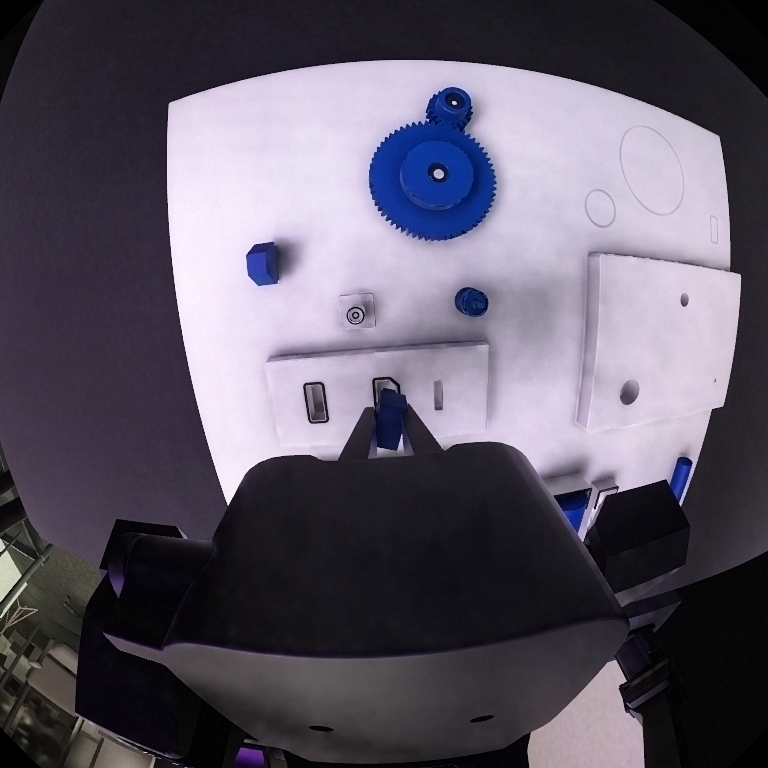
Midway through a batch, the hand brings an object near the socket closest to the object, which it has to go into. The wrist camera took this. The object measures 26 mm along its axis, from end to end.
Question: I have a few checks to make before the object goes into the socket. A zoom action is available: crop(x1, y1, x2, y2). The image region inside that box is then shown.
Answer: crop(340, 350, 440, 450)
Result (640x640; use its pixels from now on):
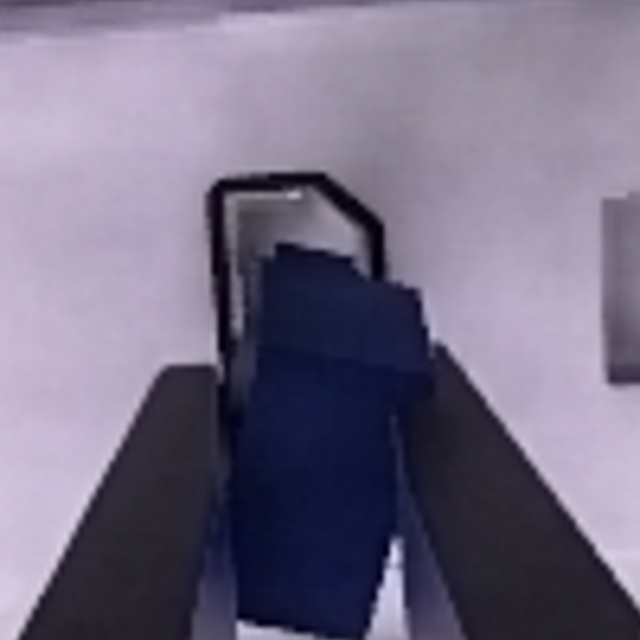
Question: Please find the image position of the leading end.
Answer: (302, 347)
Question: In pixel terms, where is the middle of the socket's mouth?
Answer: (302, 305)
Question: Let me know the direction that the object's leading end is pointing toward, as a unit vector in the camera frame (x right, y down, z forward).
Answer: [-0.02, -0.34, 0.94]
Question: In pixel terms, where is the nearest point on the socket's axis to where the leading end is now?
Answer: (305, 336)
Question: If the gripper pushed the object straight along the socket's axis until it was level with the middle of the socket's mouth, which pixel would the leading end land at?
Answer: (298, 316)
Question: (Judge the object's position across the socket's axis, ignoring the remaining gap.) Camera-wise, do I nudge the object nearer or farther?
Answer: nearer
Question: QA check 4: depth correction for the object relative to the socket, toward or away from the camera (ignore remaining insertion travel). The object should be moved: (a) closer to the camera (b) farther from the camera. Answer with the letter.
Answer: a
